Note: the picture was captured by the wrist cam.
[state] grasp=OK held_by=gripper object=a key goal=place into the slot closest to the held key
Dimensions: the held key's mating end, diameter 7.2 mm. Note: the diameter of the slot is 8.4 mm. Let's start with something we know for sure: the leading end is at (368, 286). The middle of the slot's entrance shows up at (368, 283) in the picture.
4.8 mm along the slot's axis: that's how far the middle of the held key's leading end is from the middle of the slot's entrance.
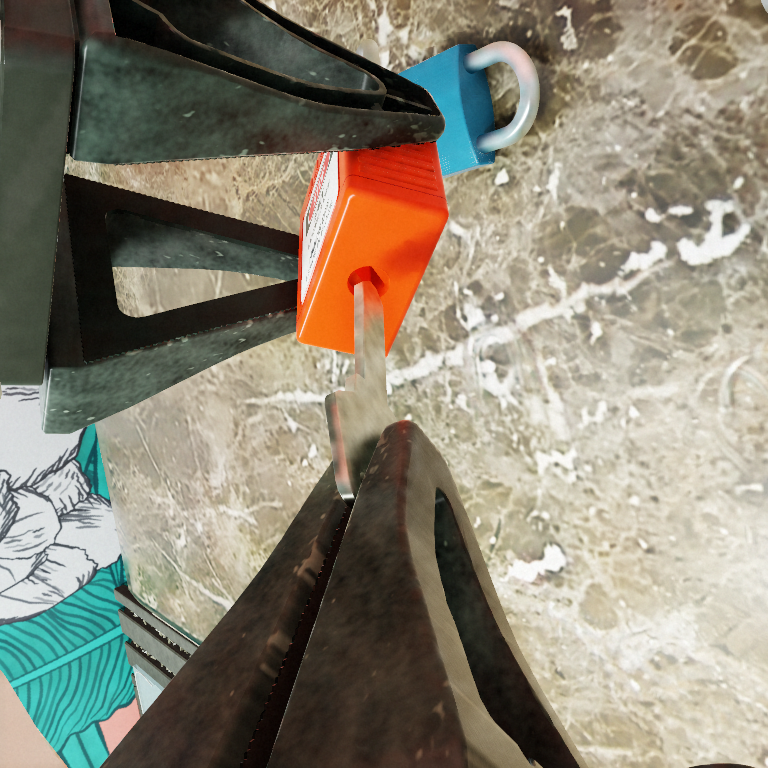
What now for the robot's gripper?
Shift the key 3 mm away from the camera. Then push it straight in.
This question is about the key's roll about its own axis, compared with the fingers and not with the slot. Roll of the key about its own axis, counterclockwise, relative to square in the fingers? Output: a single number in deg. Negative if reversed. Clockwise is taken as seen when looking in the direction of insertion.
+0.9
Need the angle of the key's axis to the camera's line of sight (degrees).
38.0
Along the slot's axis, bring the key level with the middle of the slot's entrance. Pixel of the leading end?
(367, 271)
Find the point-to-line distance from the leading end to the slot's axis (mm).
3
